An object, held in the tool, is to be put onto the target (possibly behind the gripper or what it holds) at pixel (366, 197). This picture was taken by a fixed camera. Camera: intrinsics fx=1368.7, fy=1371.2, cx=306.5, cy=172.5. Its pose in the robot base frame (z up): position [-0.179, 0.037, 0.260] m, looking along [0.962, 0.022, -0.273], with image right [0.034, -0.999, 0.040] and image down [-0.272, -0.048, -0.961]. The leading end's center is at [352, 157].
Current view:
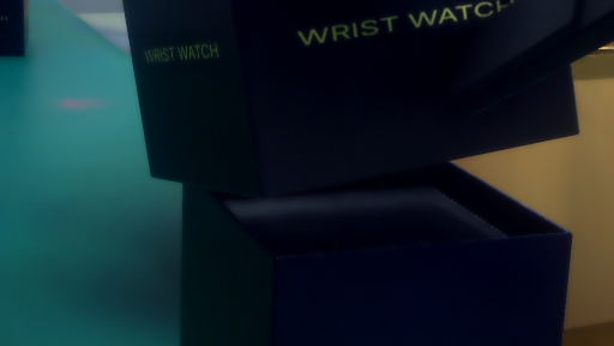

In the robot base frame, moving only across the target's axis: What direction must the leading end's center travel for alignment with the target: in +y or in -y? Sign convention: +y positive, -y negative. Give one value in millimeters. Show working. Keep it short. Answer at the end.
Move right ≈ 4.7 mm, along [-0.02, -1.00, 0.00]
Move away from the camera ≈ 11.8 mm, along [1.00, -0.02, 0.00]
y: 4.7 × -1.0 + 11.8 × -0.02 = -4.9 mm
=> -4.9

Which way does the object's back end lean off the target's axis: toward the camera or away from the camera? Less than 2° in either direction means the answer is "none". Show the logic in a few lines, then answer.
If it were straight, the object would be seen about 75° from end-on
It's seen about 83° from end-on
Its back end leans 83 - 75 = 8° away from the camera, so its leading end points toward the camera
=> away

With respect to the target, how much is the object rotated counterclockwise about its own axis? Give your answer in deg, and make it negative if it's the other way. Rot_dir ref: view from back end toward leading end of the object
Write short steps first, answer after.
Across its leading end, its midline runs from [200, 187] to [491, 129]
Matched to the target, that would run from [196, 186] to [496, 130]
So it's rolled about 4° counterclockwise
=> 4

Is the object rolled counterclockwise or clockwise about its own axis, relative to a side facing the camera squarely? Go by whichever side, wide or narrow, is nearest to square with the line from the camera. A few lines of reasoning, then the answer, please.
Across its leading end, its midline runs from [200, 187] to [491, 129]
Square to the camera, that would run from [191, 180] to [514, 134]
So it's rolled about 25° counterclockwise
=> counterclockwise

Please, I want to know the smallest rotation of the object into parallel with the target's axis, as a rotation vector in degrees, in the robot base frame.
[11, -8, 0]

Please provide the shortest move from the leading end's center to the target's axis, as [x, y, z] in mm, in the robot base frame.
[11.7, -4.9, 0.0]

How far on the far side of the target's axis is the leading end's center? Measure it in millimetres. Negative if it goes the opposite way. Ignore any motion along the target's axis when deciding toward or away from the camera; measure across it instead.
-11.8

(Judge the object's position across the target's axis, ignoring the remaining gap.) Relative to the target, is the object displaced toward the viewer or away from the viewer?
Toward the viewer

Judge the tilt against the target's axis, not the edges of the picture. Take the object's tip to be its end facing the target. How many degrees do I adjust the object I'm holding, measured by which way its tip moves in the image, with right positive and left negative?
-11°

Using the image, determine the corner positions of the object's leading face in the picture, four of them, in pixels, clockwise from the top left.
[150, 177], [417, 126], [581, 134], [262, 199]

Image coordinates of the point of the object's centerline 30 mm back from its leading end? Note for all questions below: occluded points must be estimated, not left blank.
[337, 51]

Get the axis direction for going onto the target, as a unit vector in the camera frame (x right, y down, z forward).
[-0.04, 0.96, 0.27]

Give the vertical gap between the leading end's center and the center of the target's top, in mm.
15.3 mm

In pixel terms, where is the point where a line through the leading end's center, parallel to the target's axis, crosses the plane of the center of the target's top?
[349, 209]
